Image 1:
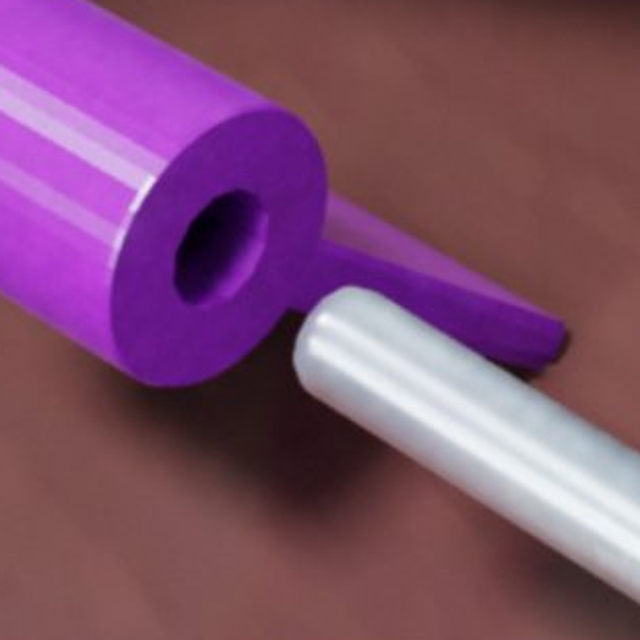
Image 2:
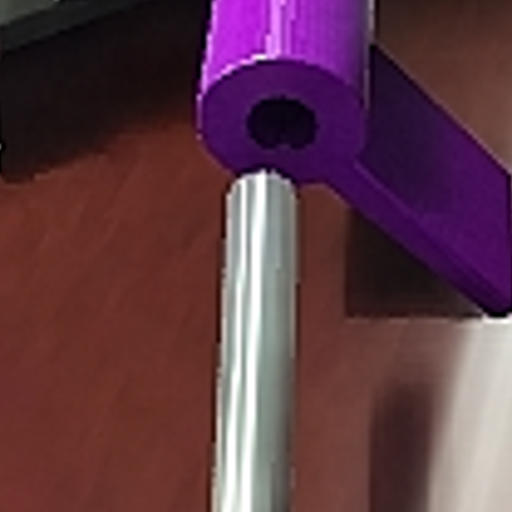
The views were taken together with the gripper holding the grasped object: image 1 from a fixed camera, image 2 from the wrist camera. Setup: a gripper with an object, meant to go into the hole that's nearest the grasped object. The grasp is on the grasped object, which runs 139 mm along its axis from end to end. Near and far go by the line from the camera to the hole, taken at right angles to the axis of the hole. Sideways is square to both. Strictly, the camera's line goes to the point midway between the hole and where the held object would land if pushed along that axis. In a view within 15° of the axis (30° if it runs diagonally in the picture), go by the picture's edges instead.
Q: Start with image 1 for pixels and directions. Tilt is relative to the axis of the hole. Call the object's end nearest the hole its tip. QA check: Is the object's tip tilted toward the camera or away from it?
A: The tip is tilted 7° toward the camera.
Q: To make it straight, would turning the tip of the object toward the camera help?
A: No
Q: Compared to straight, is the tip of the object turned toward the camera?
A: Yes
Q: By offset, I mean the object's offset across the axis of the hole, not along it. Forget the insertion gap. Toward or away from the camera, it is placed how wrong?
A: Too much toward the camera
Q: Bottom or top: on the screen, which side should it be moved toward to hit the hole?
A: top
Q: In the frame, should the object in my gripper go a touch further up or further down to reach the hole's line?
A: up
